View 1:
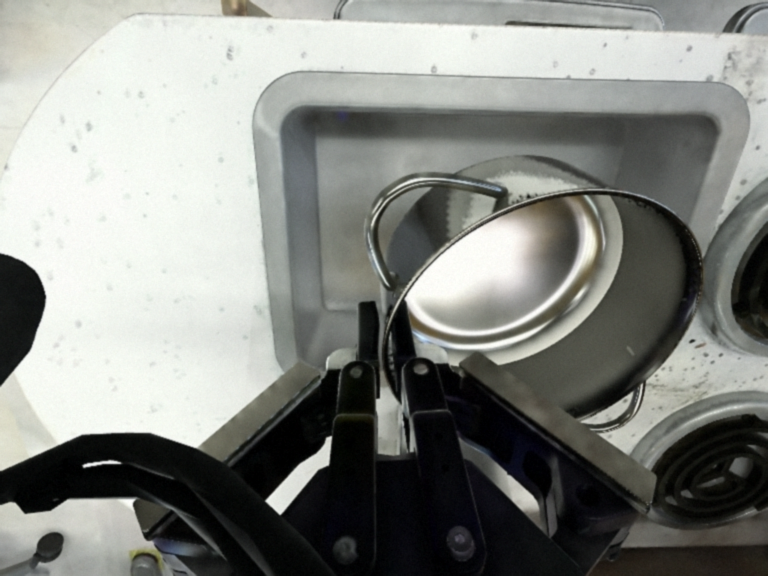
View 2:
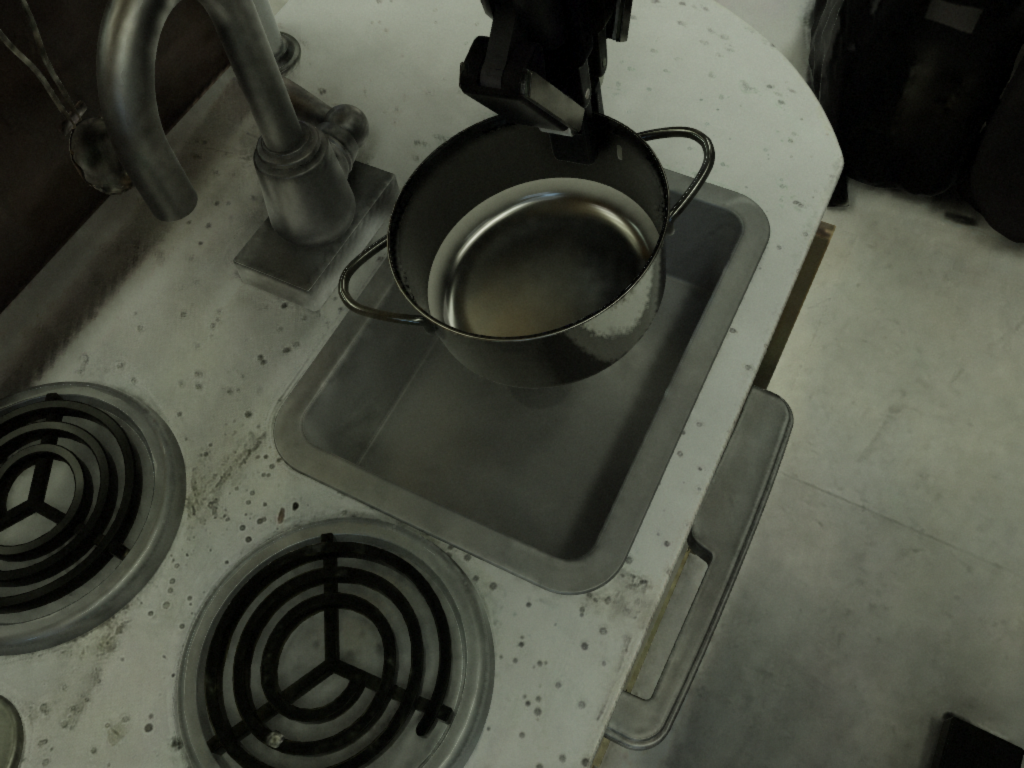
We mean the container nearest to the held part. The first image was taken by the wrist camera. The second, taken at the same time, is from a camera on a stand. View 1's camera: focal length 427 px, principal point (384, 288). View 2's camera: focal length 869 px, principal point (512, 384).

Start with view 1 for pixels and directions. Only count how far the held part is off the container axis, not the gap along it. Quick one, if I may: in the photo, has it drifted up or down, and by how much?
Up, 7 mm

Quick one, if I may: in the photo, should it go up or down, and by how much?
Down, 7 mm

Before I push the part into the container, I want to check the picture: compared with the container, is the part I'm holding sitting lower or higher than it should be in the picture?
higher

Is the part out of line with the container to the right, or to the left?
left

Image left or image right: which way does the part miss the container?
Image left

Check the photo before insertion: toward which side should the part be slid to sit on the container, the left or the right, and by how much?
The right, 4 mm

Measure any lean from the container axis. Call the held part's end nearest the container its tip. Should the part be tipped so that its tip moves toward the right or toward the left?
Its tip should move toward the right.

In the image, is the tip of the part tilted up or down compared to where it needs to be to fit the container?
up

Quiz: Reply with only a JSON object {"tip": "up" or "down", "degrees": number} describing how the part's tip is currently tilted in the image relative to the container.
{"tip": "up", "degrees": 9}

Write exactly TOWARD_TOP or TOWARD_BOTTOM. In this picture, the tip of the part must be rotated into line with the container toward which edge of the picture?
TOWARD_BOTTOM
